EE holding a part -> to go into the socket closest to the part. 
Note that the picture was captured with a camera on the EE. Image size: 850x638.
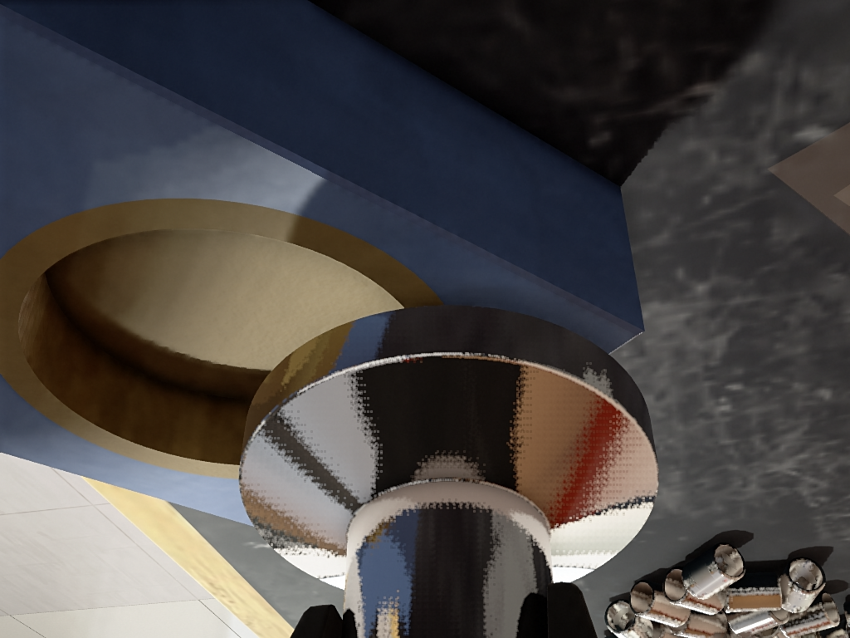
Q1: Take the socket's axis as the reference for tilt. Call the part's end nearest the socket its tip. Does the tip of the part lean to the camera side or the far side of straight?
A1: It leans to the far side, by 9°.
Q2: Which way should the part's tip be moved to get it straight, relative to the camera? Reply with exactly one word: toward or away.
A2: toward
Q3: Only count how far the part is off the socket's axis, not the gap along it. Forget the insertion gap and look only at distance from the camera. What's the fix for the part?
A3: Move it away from the camera.
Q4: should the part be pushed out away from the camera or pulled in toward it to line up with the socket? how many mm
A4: pushed out away from the camera, 8.0 mm
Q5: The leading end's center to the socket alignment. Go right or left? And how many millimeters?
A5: 32.9 mm left
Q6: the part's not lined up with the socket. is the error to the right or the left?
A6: to the right
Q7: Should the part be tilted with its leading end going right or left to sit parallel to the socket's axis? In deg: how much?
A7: 1° left
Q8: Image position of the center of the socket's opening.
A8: (230, 367)
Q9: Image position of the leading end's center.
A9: (447, 451)
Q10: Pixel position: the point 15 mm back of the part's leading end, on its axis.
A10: (448, 544)
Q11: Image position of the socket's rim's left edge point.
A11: (22, 351)
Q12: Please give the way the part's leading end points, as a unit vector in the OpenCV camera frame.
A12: [0.01, -0.69, 0.73]
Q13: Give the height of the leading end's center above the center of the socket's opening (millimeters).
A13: 17.0
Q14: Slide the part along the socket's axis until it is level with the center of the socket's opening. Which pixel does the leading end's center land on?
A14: (446, 353)
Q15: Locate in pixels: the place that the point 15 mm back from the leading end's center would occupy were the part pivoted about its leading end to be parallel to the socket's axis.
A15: (448, 552)
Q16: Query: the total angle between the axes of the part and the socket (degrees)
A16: 9
